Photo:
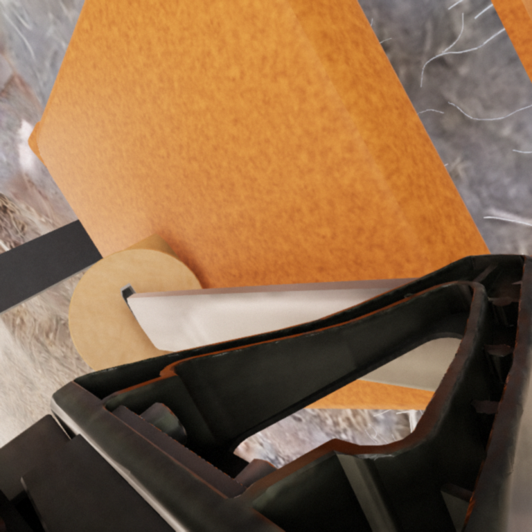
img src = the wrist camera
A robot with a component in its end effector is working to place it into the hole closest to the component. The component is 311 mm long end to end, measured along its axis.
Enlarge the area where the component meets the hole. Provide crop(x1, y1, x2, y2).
crop(70, 200, 310, 440)
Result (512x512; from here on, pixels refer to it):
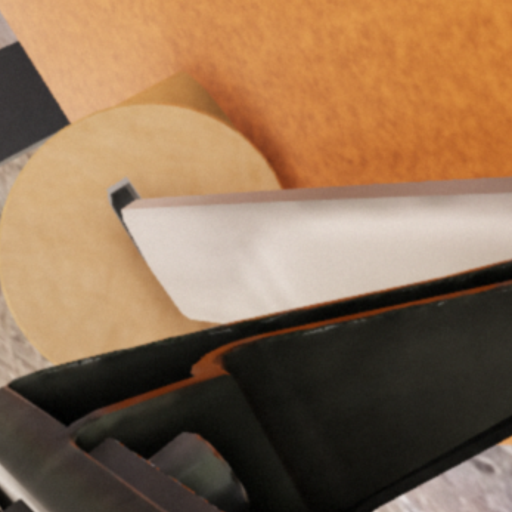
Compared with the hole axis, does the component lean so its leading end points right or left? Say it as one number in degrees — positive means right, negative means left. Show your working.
Leading end at (160, 262)
50 mm back along its center line: (290, 271)
If it were straight, that would be at (197, 265)
The difference has a component of 96.0 px right
At about 5.91 px/mm, that's 96.0 / 5.91 = 16.2 mm
Its back end leans asin(16.2 / 50) = 19° that way, so its leading end points left
So: -19
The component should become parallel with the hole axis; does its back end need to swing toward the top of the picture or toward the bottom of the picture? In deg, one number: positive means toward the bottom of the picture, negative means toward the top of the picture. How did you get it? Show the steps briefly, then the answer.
Leading end at (160, 262)
50 mm back along its center line: (290, 271)
If it were straight, that would be at (197, 265)
The difference has a component of 6.3 px toward the bottom of the picture
At about 6.0 px/mm, that's 6.3 / 6.0 = 1.0 mm
Its back end leans asin(1.0 / 50) = 1° that way, so its leading end points toward the top of the picture
So: -1
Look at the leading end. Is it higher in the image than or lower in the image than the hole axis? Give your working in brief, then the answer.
Leading end at (160, 262), hole at (153, 245)
Gap along the axis ≈ 14.1 mm
Pushed straight in, it lands at (152, 261)
Its miss has a component of 16.5 px toward the bottom of the picture
Scale that way ≈ 4.49 px/mm
Offset = 16.5 / 4.49 = 3.7 mm
So: lower
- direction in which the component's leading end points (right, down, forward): [-0.65, 0.06, 0.76]
